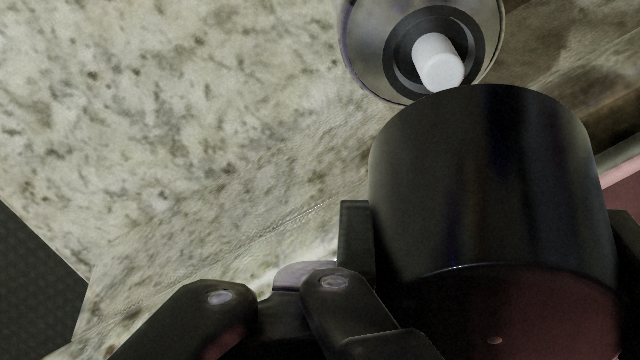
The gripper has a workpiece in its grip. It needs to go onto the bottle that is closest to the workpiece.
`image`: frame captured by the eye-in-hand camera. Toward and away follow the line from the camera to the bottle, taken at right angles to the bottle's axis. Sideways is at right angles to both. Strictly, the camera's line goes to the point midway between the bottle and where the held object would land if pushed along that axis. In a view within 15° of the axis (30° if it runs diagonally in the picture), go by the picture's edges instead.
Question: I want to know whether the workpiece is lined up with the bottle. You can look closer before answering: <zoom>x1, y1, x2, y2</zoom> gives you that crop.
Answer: <zoom>300, 30, 620, 350</zoom>
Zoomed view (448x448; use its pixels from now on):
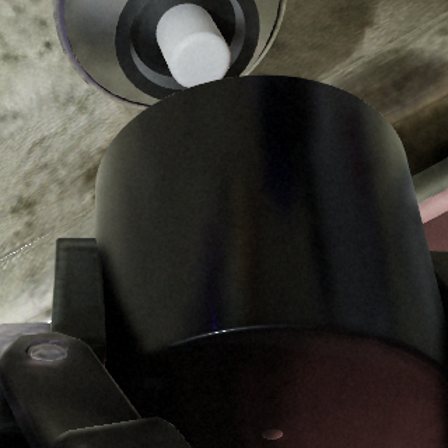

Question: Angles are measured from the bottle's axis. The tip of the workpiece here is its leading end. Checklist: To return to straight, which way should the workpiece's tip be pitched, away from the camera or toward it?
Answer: The tip should be pitched 11° away from the camera.

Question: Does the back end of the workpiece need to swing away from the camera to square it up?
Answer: No

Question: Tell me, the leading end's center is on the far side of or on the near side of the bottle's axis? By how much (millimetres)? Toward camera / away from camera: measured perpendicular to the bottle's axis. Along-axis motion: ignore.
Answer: Far side, 8.2 mm

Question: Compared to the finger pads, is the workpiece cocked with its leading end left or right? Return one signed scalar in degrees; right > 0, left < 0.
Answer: 1

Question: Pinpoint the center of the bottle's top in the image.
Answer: (201, 63)

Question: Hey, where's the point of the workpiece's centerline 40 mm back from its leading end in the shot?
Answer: (268, 393)

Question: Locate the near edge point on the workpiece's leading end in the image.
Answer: (185, 87)

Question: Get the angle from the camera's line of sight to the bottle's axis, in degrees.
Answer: 27°

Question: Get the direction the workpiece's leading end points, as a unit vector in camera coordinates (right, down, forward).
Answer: [0.07, -0.74, 0.66]

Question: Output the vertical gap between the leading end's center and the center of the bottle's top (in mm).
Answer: 33.8 mm

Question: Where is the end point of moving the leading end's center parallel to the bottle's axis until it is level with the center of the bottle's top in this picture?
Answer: (205, 103)

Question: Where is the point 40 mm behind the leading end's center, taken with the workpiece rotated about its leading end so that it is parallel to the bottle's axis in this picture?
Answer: (319, 337)

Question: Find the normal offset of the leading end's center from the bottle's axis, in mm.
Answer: 8.7 mm
